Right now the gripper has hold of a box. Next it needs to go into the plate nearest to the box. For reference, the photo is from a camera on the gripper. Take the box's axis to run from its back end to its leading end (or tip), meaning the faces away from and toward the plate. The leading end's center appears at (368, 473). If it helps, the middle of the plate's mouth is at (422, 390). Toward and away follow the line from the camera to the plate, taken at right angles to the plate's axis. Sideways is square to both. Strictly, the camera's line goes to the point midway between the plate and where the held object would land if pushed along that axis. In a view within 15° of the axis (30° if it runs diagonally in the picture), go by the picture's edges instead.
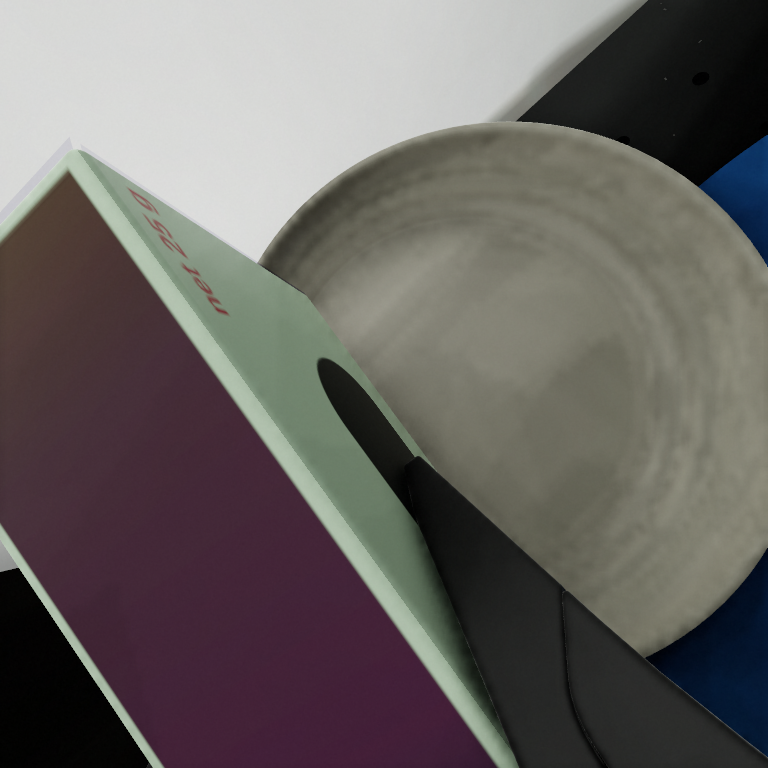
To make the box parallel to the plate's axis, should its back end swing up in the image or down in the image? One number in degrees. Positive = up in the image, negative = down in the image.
9

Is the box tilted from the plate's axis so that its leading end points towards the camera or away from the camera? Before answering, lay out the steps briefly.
Leading end at (368, 473)
50 mm back along its center line: (309, 592)
If it were straight, that would be at (250, 554)
The difference has a component of 38.6 px towards the camera
At about 5.12 px/mm, that's 38.6 / 5.12 = 7.5 mm
Its back end leans asin(7.5 / 50) = 9° that way, so its leading end points away from the camera
=> away

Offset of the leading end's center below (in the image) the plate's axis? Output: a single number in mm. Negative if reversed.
19.7

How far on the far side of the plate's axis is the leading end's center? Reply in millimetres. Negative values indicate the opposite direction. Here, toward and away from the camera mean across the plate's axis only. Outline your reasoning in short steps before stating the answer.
Leading end at (368, 473), plate at (422, 390)
Gap along the axis ≈ 17.5 mm
Pushed straight in, it lands at (385, 461)
Its miss has a component of 60.9 px away from the camera
Scale that way ≈ 2.54 px/mm
Offset = 60.9 / 2.54 = 24.0 mm
=> 24.0

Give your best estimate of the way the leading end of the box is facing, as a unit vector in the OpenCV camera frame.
[0.12, -0.05, 0.99]

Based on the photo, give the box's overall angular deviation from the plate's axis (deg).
13°

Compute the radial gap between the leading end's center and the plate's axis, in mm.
31.0 mm
